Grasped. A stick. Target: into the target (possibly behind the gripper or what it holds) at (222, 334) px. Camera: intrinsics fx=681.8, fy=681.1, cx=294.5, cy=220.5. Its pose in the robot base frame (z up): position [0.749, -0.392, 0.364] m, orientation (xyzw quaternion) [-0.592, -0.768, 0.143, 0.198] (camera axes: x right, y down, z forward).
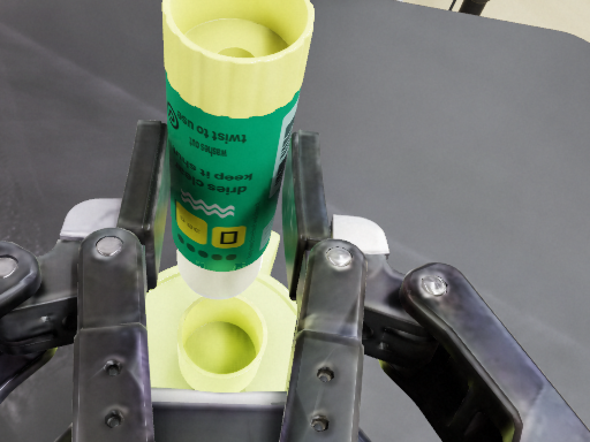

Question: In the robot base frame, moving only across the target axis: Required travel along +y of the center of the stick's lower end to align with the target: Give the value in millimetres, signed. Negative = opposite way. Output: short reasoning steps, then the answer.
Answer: Move right ≈ 3.8 mm, along [-0.17, 0.99, 0.00]
Move farther from the camera ≈ -18.1 mm, along [-0.99, -0.17, 0.00]
y: 3.8 × 0.99 + -18.1 × -0.17 = 6.8 mm
So: 6.8

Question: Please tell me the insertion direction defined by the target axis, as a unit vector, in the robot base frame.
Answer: [0.00, 0.00, -1.00]

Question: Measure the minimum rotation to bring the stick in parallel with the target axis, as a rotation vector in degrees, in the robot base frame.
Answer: [-1, 4, 0]

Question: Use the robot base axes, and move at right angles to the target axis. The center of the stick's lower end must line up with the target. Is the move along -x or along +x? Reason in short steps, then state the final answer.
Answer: Move right ≈ 3.8 mm, along [-0.17, 0.99, 0.00]
Move farther from the camera ≈ -18.1 mm, along [-0.99, -0.17, 0.00]
x: 3.8 × -0.17 + -18.1 × -0.99 = 17.3 mm
So: +x

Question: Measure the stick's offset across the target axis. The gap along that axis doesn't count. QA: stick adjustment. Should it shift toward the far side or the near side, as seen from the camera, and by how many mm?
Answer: Near side, 18.1 mm

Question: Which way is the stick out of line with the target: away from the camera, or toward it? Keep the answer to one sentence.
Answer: It is out of line away from the camera.

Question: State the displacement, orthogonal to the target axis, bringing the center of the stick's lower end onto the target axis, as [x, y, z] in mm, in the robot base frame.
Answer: [17.2, 6.9, 0.0]

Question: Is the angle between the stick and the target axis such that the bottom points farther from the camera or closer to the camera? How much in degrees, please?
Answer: 5° closer

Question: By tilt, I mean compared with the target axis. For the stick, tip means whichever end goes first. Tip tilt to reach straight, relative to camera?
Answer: 5° away from the camera.

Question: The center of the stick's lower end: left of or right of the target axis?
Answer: left

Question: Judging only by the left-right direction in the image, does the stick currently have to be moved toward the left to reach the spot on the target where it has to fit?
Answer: No

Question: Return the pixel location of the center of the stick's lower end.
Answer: [218, 266]

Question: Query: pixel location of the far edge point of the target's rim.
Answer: [226, 295]

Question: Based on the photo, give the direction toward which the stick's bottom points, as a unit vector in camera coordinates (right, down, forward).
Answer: [-0.13, 0.52, 0.84]

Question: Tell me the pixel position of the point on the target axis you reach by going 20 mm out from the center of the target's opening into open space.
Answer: [225, 314]

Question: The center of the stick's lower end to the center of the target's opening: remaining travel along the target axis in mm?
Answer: 15.0 mm

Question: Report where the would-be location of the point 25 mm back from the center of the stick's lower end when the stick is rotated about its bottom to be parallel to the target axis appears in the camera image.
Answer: [221, 233]

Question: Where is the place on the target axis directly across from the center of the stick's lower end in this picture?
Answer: [224, 319]

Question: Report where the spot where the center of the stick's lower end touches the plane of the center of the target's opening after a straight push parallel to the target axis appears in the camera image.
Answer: [217, 283]
